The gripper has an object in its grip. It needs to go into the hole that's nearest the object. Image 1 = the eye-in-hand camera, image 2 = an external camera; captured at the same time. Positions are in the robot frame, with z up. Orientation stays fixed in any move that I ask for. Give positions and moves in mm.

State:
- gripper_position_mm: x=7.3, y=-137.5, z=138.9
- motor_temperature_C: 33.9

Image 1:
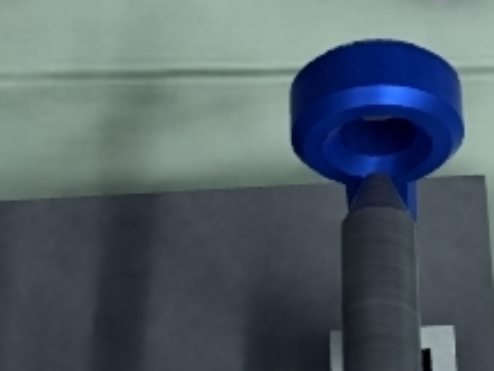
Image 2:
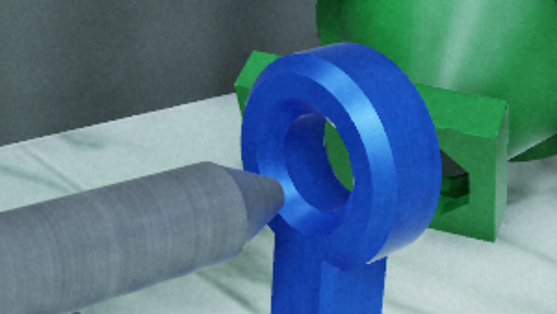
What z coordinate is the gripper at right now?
138.9
